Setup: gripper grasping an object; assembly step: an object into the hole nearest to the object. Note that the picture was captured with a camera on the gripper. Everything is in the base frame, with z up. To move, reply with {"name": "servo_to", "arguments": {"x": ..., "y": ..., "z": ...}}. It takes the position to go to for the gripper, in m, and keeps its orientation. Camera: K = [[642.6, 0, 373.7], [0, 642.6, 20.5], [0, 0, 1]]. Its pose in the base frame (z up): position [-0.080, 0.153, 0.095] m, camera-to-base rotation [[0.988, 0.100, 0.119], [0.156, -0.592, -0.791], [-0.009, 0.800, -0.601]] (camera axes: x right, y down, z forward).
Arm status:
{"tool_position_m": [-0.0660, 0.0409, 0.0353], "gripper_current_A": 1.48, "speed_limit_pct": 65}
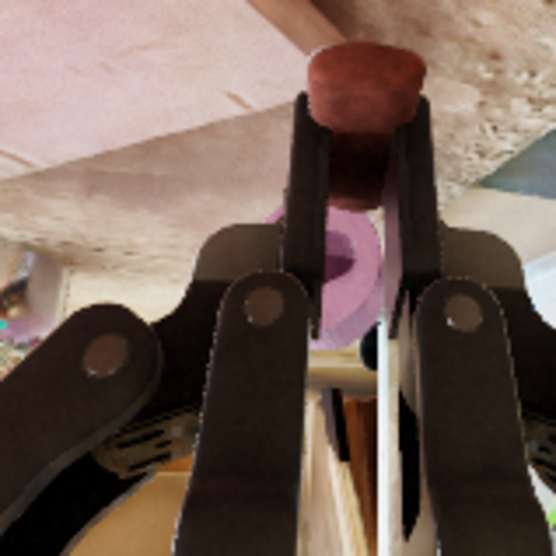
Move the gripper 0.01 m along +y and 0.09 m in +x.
{"name": "servo_to", "arguments": {"x": 0.0240, "y": 0.0509, "z": 0.0353}}
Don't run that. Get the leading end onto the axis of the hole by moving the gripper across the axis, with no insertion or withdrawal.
{"name": "servo_to", "arguments": {"x": -0.0822, "y": 0.0373, "z": 0.0316}}
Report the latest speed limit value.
65%
